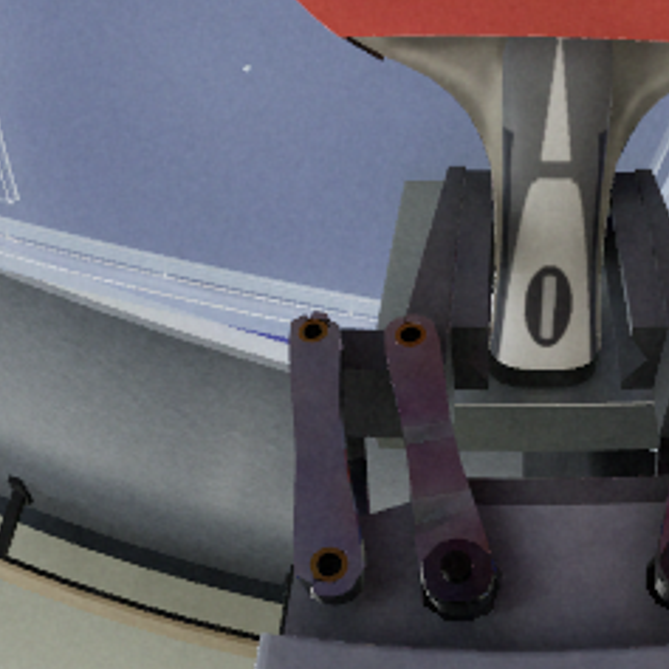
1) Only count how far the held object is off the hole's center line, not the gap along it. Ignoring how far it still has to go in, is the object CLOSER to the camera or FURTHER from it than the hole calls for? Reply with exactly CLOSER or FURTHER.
FURTHER
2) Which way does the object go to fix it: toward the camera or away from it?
Toward the camera, 3.1 mm.
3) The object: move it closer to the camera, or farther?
Closer
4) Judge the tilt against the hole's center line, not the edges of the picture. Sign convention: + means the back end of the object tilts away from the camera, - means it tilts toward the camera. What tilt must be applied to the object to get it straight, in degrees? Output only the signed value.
-7
